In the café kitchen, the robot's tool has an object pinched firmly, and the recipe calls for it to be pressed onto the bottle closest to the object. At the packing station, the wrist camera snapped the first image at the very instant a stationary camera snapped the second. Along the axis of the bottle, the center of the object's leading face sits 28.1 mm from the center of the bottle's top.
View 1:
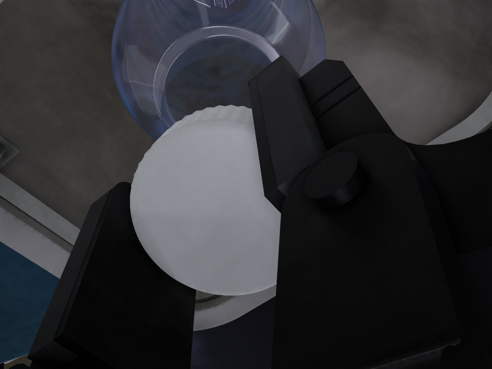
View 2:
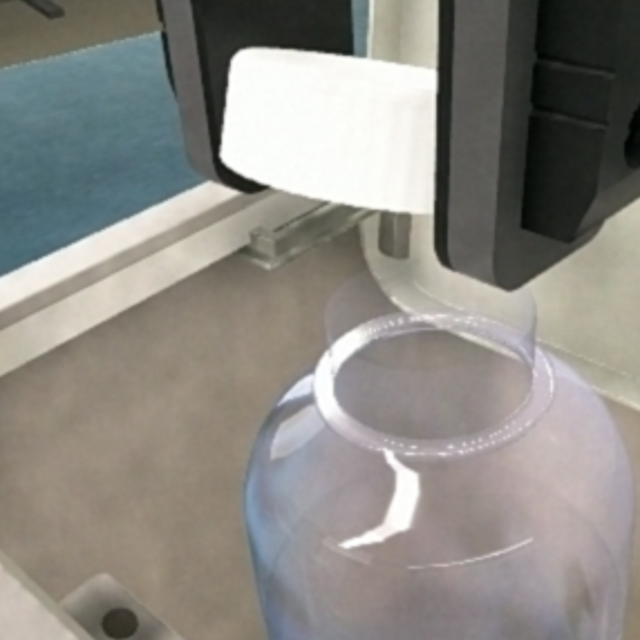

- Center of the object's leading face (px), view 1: (232, 191)
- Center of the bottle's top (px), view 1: (222, 94)
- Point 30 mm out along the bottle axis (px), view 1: (228, 169)
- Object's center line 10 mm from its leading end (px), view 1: (222, 213)
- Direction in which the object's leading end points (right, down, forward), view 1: [0.12, -0.35, 0.93]
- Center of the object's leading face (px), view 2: (369, 176)
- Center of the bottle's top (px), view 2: (432, 372)
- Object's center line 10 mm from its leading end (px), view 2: (383, 80)
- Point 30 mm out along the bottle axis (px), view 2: (422, 150)
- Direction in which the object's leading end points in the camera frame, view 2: [-0.15, 0.92, 0.36]
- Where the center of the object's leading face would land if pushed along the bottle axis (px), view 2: (386, 382)
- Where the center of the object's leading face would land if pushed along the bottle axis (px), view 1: (225, 118)

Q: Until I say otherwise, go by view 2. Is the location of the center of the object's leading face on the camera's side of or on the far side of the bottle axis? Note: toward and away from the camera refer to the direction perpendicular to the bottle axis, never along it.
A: Camera's side

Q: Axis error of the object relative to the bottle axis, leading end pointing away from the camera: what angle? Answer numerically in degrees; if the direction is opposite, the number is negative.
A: -14

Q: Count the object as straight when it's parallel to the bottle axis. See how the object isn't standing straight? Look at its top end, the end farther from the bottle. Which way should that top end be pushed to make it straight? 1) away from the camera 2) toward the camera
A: 2

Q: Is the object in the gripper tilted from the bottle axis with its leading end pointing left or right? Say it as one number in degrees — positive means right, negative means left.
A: -13

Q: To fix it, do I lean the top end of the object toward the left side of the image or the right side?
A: Left side

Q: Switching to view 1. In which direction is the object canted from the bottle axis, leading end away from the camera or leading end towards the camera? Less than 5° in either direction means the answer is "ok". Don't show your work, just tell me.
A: Away

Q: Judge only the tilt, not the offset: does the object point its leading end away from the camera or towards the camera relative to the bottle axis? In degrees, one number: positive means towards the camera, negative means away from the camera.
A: -15
